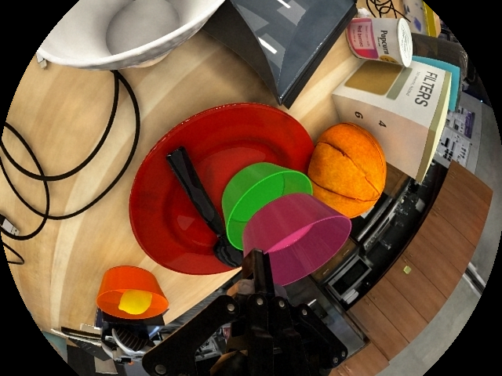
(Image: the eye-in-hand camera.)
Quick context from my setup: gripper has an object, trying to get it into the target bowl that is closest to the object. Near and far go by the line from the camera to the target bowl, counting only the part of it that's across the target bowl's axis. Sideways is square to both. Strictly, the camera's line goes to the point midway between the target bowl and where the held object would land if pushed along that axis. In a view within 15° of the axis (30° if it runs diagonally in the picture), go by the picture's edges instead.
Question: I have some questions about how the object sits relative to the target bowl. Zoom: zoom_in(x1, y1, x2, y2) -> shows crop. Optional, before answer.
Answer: zoom_in(210, 150, 350, 290)
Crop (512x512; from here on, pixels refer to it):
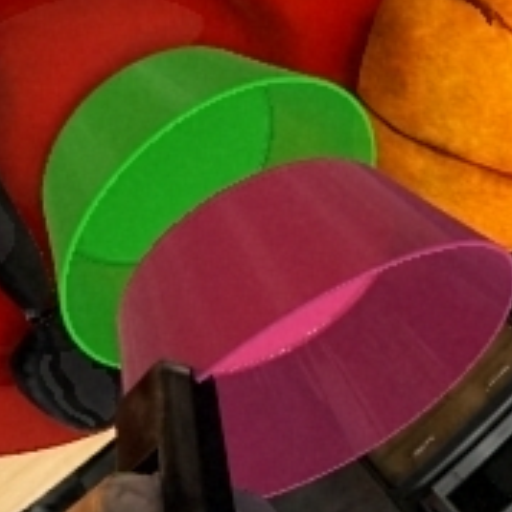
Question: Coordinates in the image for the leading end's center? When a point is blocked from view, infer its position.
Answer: (264, 277)
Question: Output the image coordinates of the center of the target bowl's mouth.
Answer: (235, 243)
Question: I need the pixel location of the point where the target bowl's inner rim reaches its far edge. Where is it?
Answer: (290, 304)
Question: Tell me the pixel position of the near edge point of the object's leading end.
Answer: (197, 200)
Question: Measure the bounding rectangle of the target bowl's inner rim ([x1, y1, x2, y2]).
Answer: [66, 82, 369, 367]
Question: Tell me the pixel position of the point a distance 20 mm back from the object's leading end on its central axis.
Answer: (294, 325)
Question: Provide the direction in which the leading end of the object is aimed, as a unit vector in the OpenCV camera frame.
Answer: [-0.32, -0.58, 0.75]
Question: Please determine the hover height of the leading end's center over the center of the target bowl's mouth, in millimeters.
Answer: 15.8
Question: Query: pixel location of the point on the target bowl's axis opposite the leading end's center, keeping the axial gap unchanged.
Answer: (263, 274)
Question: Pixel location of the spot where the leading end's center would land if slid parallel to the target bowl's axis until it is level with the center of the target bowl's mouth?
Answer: (236, 246)
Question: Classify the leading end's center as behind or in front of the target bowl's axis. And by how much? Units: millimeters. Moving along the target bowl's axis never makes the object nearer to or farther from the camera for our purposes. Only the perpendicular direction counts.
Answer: 1.9 mm behind
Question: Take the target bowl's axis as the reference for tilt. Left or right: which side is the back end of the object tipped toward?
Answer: Left
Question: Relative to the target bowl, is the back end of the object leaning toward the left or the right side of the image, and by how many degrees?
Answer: Toward the left side, 9 degrees
